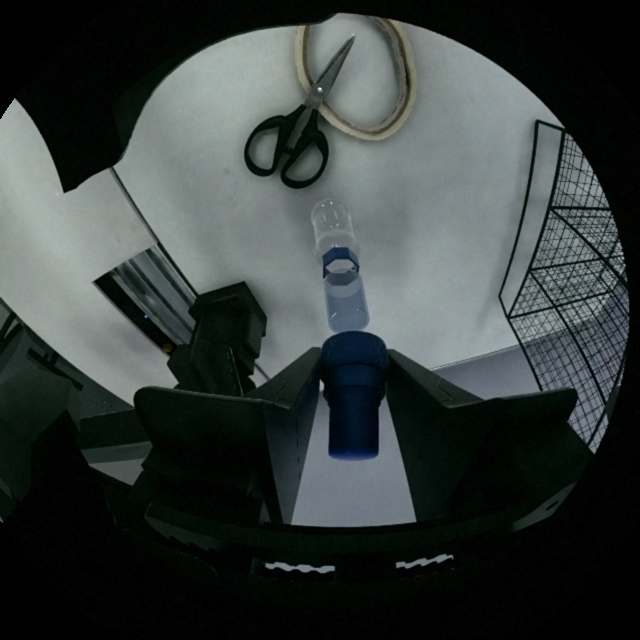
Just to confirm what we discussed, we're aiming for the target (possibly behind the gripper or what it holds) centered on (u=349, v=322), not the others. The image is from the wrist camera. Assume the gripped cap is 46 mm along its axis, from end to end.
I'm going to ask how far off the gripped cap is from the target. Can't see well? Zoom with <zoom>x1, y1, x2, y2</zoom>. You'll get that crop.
<zoom>250, 260, 520, 530</zoom>
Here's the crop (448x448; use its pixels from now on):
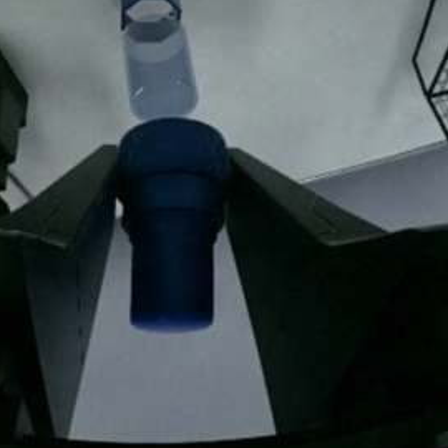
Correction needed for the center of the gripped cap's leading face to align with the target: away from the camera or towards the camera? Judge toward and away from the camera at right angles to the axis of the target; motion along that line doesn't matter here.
Away
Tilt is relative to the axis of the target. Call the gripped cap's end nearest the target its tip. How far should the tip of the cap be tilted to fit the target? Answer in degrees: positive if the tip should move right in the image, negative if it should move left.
-6°
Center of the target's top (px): (164, 103)
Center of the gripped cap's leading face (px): (172, 149)
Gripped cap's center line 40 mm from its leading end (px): (172, 304)
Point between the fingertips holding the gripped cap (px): (161, 164)
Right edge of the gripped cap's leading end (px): (226, 146)
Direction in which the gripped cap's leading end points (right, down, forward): [0.07, -0.76, 0.65]
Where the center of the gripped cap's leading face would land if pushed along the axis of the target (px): (163, 93)
